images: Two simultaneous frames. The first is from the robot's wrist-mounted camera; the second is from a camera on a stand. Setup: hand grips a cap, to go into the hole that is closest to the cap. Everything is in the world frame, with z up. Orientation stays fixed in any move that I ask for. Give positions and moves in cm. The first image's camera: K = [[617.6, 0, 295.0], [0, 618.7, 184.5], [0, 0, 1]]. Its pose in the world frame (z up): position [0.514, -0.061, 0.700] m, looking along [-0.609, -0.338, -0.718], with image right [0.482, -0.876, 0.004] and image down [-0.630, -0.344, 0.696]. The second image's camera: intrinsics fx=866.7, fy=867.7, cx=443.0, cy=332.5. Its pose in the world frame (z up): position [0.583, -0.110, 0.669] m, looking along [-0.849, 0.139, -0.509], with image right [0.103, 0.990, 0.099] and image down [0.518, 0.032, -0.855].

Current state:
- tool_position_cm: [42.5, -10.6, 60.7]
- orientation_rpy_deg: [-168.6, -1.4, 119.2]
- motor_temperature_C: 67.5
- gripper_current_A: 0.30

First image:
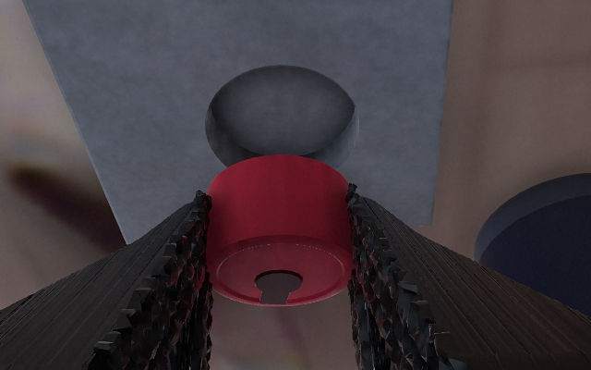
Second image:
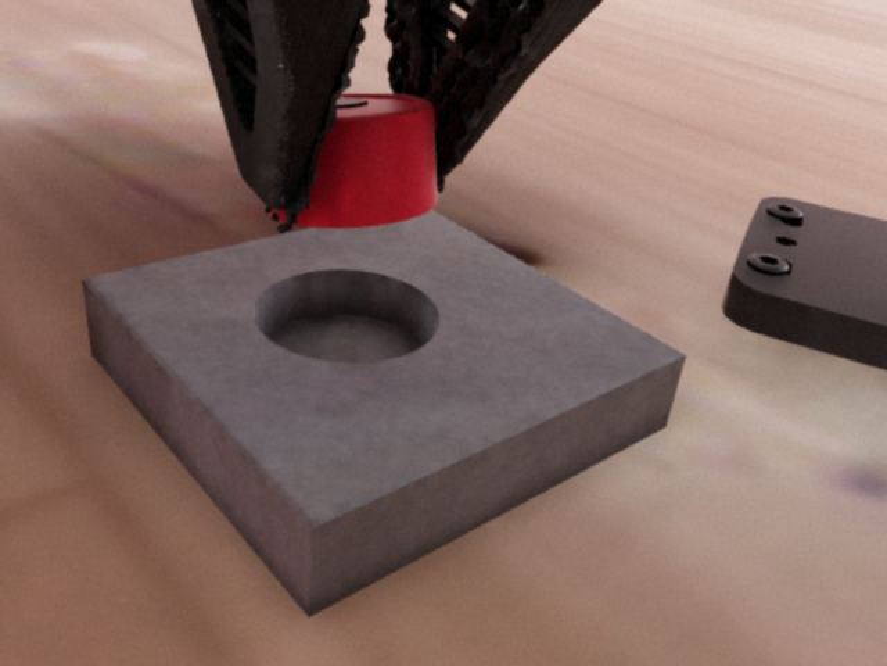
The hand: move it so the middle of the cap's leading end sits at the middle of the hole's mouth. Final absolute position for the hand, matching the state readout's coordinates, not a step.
[42.6, -10.6, 58.4]

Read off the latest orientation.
[-168.6, -1.4, 119.2]
